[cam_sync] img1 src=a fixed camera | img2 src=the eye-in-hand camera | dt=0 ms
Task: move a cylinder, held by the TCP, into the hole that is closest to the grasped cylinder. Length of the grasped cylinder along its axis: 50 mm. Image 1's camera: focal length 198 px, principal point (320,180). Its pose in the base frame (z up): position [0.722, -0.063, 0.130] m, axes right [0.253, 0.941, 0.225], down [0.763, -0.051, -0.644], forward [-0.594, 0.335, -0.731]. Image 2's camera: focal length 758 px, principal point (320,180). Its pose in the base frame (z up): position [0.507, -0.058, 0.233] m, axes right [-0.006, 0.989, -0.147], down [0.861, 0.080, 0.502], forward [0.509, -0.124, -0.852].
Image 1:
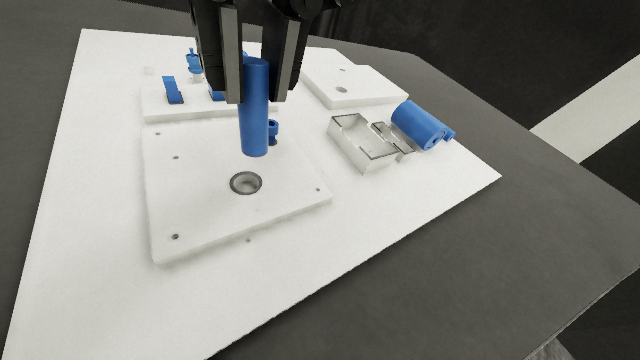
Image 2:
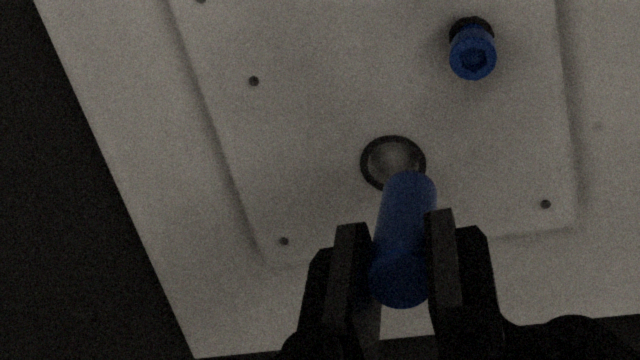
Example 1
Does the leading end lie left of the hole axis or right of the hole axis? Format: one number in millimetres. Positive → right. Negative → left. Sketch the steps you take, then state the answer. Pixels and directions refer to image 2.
Leading end at (409,194), hole at (392,164)
Gap along the axis ≈ 25.5 mm
Pushed straight in, it lands at (413,153)
Its miss has a component of 19.0 px right
Scale that way ≈ 3.09 px/mm
Offset = 19.0 / 3.09 = 6.1 mm
Final answer: 6.1
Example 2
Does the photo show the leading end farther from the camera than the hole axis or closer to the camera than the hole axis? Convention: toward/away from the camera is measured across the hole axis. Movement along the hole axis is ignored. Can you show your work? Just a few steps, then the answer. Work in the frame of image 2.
Image 2: leading end at (409,194), hole at (392,164)
Image 1: leading end at (254,150), hole at (246,182)
Let g be the gap along the axis, d the offset away from image 2's camera, and s the offset to the right in image 2
s ≈ 6.2 mm
In image 2 it looks 8.0 mm out along the axis: 0.49 g + 0.87 d - 0.02 s = 8.0
In image 1 it looks 19.8 mm out along the axis: 0.64 g - 0.77 d - 0.05 s = 19.8
Solving: g = 25.4 mm, d = -5.0 mm
Final answer: closer
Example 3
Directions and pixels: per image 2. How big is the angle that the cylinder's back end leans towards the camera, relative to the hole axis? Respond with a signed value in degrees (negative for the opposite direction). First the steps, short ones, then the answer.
If it were straight, the cylinder would be seen about 31° from end-on
It's seen about 23° from end-on
Its back end leans 31 - 23 = 8° closer to the camera, so its leading end points farther from the camera
Final answer: 8
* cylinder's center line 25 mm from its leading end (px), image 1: (253,112)
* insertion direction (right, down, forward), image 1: [-0.22, 0.64, 0.73]
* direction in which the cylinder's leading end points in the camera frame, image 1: [-0.19, 0.74, 0.64]
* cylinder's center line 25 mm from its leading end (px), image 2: (406,231)
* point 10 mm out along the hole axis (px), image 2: (390,180)
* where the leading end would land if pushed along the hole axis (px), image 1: (255,177)
